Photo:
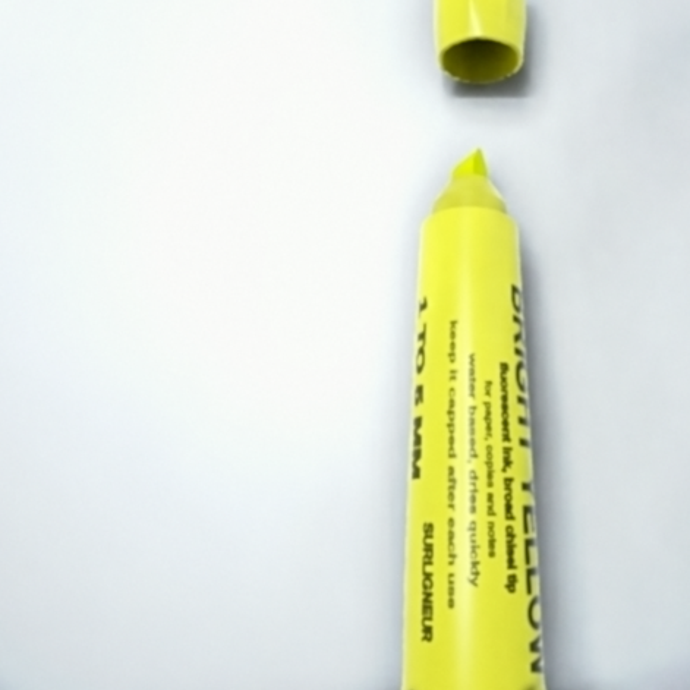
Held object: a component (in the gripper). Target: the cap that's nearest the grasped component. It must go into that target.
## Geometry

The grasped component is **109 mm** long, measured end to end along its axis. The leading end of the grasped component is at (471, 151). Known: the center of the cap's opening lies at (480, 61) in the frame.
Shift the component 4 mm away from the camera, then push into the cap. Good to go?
Not yet. That move goes the wrong way. Swing the component's back end 9° away from the camera, pivoting on its leading end. Move the component 4 mm toward the camera. Then push it straight in.
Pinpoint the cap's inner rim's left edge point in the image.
(440, 61)
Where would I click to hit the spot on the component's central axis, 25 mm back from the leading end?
(472, 278)
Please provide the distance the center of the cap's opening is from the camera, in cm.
12.2 cm
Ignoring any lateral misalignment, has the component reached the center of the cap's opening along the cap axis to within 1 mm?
No
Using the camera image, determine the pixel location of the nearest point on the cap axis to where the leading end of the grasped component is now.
(481, 140)
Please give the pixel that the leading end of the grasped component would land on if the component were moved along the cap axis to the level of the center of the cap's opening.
(470, 74)
